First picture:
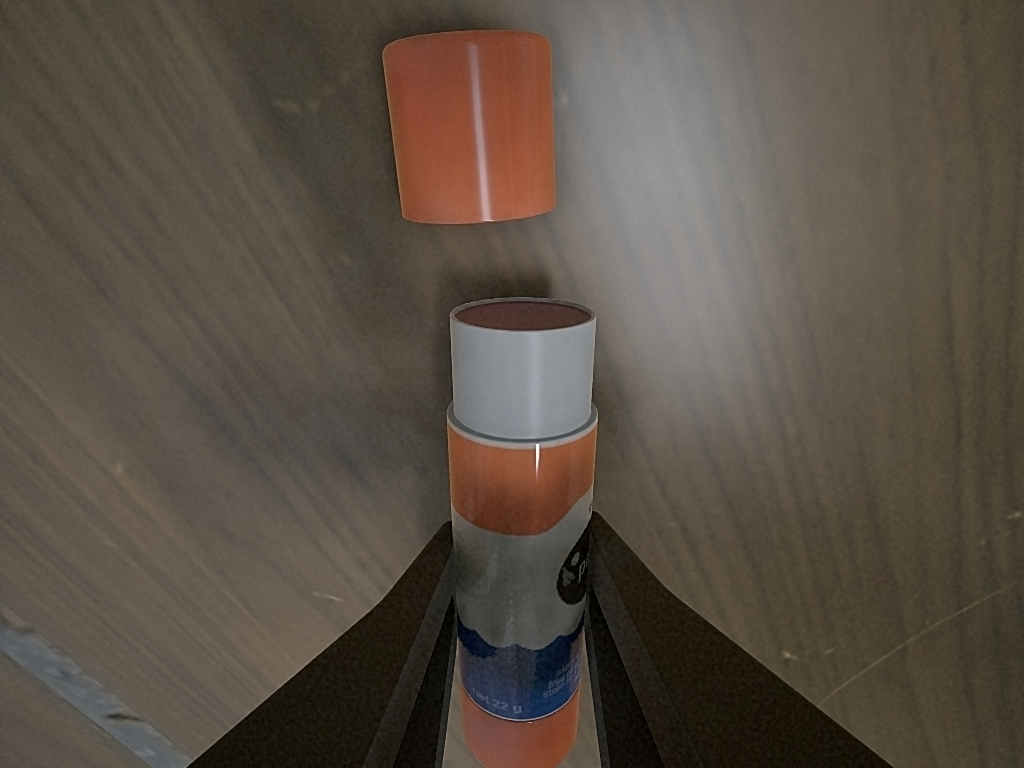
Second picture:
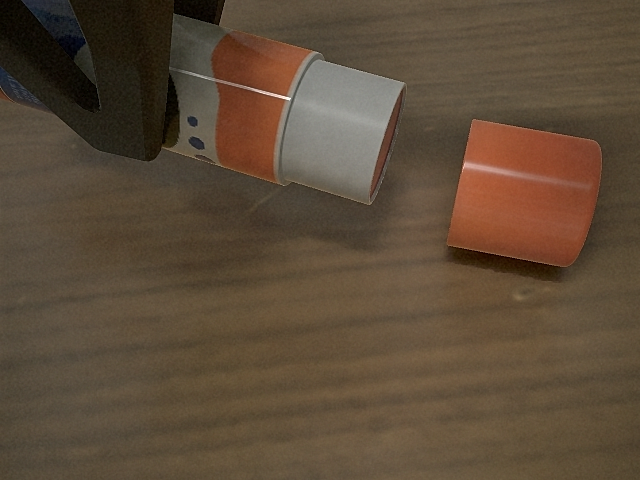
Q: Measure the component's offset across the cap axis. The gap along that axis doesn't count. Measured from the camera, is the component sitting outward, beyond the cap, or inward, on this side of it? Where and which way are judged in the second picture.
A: Inward
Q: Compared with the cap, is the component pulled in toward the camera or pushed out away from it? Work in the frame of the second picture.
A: Pulled in
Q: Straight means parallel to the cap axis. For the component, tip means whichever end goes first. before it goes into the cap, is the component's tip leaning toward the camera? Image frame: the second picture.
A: no
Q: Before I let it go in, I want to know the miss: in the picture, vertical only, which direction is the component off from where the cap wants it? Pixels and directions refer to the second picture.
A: Up
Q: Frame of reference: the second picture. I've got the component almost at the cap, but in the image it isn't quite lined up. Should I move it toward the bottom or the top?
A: bottom
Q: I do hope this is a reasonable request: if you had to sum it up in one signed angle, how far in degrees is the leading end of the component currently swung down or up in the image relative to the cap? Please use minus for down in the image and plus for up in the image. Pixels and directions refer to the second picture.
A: -6°
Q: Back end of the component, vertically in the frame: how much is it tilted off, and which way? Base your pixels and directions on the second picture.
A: 6°, up
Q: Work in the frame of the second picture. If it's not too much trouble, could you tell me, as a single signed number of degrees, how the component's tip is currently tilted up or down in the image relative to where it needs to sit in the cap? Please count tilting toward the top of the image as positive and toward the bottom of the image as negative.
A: -6°
